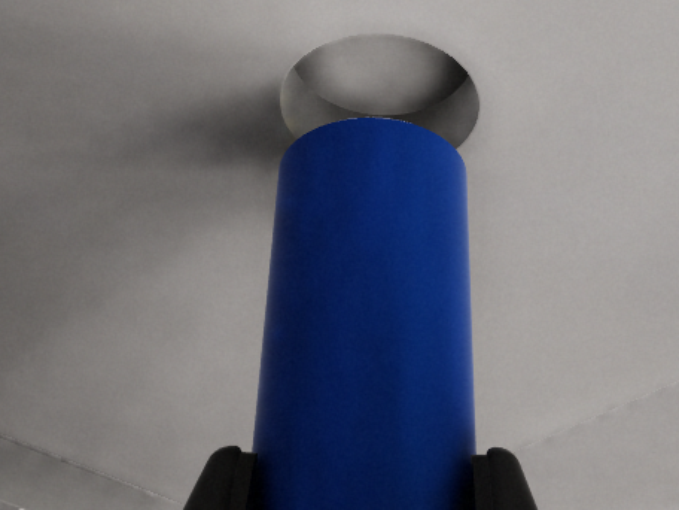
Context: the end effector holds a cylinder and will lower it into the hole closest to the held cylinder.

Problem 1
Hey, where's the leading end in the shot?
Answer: [373, 173]
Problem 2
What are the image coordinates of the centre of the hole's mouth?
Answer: [379, 108]
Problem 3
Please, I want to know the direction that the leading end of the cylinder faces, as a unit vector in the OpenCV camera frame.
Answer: [-0.01, -0.78, 0.62]
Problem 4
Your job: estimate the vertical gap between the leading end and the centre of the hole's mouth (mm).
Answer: 5.8 mm
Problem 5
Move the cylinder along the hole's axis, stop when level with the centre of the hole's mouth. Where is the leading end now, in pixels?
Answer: [375, 123]
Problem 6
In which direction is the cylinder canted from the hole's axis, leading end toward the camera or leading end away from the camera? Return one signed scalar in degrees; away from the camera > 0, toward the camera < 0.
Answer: -2.9
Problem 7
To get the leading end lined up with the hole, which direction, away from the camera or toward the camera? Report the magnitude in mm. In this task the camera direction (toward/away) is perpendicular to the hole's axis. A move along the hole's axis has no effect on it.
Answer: Toward, 2.0 mm
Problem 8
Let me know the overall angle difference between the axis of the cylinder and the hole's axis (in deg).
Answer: 3.0 degrees
